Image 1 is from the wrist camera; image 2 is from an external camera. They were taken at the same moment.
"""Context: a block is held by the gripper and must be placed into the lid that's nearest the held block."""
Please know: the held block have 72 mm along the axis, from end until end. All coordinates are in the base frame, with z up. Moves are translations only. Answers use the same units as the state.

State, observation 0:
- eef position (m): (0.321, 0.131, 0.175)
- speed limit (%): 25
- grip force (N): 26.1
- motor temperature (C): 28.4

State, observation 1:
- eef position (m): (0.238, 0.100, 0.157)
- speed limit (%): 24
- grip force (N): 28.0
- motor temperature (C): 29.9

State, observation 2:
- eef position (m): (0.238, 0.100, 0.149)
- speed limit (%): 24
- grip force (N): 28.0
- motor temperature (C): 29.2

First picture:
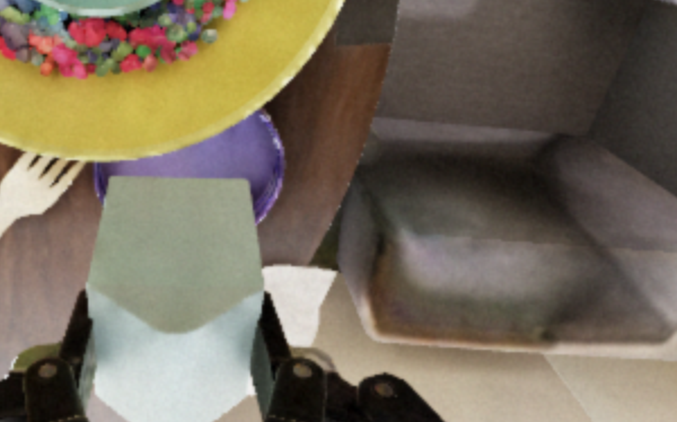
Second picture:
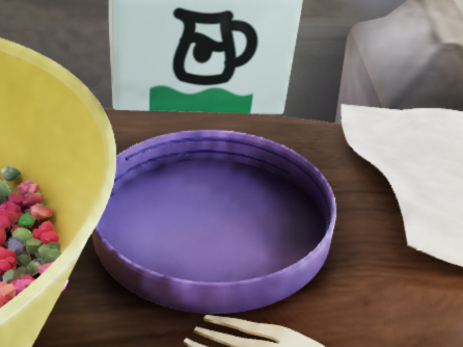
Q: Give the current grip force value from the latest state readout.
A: 28.0 N
